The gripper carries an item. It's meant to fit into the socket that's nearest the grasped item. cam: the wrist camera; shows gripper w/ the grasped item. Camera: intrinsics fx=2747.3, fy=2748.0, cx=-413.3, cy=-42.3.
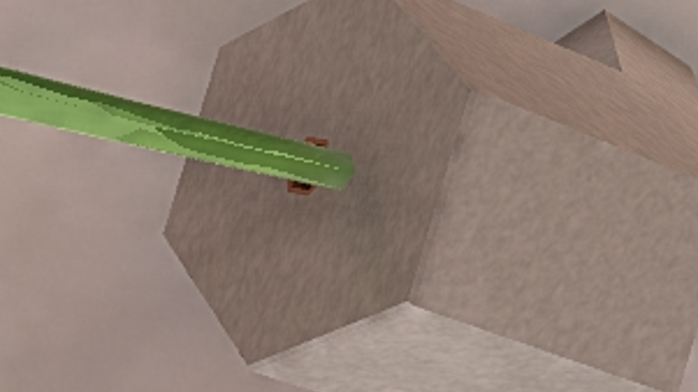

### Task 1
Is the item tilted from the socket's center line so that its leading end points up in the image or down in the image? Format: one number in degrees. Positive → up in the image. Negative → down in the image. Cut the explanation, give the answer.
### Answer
3.9

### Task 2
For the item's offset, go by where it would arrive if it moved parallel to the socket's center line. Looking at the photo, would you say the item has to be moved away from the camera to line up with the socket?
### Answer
Yes

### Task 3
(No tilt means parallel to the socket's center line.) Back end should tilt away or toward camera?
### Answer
away
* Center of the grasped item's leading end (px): (344, 172)
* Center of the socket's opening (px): (308, 166)
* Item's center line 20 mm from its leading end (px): (203, 136)
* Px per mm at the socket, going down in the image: 10.8
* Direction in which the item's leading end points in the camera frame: [0.77, 0.20, 0.61]
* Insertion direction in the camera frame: [0.84, 0.30, 0.46]
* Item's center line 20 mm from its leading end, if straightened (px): (180, 111)
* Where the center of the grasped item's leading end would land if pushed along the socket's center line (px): (358, 177)
